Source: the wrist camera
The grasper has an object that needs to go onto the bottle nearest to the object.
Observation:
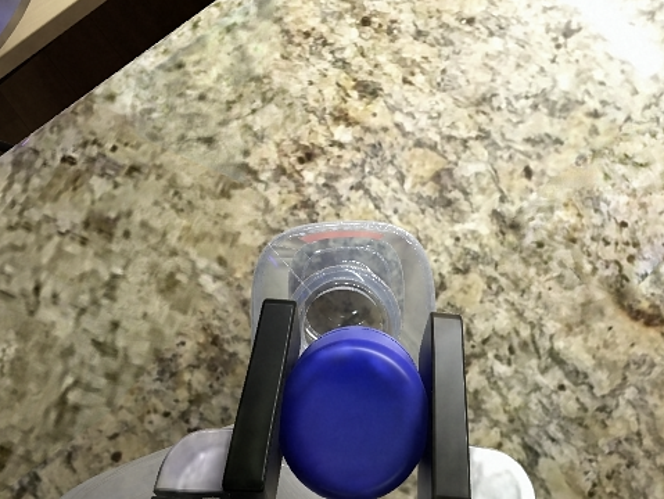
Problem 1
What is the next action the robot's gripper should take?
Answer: Shift the object 3.2 mm left and 12.9 mm up in the image. Then guide it straight on.
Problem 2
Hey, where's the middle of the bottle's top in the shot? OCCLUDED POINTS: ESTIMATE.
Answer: [342, 333]
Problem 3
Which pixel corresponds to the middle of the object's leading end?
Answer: [355, 395]
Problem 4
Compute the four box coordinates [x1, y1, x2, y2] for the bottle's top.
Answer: [291, 282, 392, 386]
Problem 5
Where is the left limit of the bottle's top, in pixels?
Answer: [290, 334]
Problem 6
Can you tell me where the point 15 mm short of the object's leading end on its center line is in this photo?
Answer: [353, 413]
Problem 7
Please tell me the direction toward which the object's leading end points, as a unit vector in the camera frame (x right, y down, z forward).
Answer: [-0.02, 0.17, 0.99]
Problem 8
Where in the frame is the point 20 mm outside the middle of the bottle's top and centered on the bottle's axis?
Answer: [340, 346]
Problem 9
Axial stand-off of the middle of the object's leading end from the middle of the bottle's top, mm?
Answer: Unclear when looking along the axis: about 0 to 9 mm. A look from the side would settle it.
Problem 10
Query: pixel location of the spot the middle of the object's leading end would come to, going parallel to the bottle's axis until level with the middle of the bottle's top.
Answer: [354, 388]
